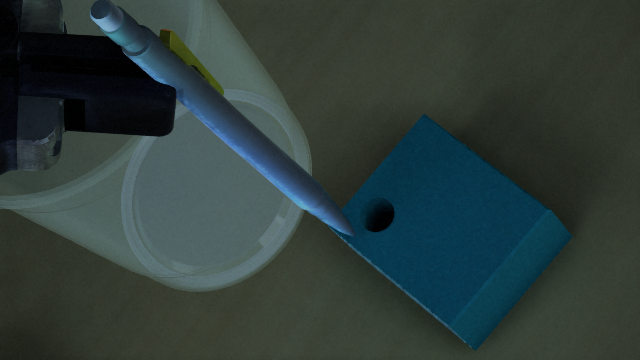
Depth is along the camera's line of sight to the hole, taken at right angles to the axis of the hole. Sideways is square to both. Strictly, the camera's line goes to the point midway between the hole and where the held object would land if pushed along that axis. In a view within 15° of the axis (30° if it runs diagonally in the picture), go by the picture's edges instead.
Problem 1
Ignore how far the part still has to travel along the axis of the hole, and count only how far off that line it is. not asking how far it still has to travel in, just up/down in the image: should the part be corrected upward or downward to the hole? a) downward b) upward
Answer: b

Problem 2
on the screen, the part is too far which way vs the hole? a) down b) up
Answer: a

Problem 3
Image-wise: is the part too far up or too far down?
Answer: Too far down
